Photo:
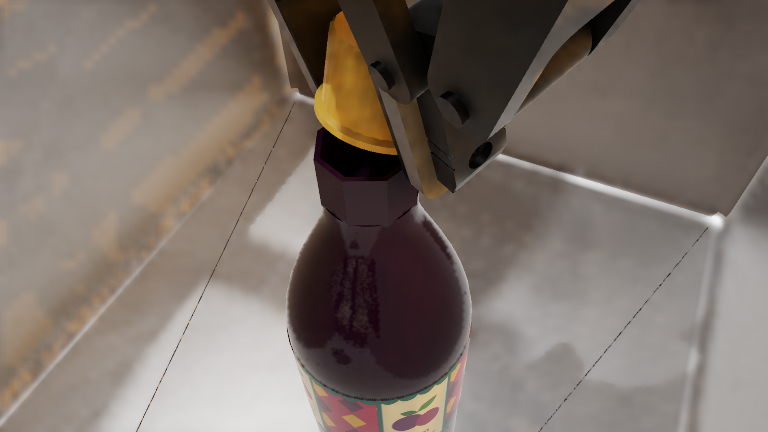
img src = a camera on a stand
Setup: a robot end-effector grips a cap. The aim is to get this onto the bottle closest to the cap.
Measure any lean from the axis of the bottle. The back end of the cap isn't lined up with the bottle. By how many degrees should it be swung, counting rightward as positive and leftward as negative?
-12°

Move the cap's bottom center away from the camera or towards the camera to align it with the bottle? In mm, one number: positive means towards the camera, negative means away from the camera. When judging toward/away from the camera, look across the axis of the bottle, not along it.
3.4

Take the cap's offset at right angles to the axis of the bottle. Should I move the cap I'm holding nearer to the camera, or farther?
I should move it nearer.

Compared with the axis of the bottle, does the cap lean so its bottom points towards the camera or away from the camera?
towards

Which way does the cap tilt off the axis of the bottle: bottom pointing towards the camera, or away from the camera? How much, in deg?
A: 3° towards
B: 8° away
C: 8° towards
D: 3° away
C

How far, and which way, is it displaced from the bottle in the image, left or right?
4.9 mm right

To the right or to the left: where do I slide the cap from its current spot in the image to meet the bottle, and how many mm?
To the left, 4.9 mm

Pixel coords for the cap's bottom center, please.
(384, 112)

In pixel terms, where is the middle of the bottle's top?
(365, 144)

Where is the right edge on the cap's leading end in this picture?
(453, 120)

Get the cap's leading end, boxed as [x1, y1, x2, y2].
[314, 76, 453, 155]

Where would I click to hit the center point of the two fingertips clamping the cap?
(397, 106)

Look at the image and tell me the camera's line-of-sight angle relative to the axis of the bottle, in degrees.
47°

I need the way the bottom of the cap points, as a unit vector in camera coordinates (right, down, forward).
[-0.16, 0.74, 0.66]

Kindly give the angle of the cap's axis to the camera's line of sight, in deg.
59°

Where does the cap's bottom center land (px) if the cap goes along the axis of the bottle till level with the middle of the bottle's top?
(385, 133)

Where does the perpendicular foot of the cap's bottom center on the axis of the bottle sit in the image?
(364, 123)
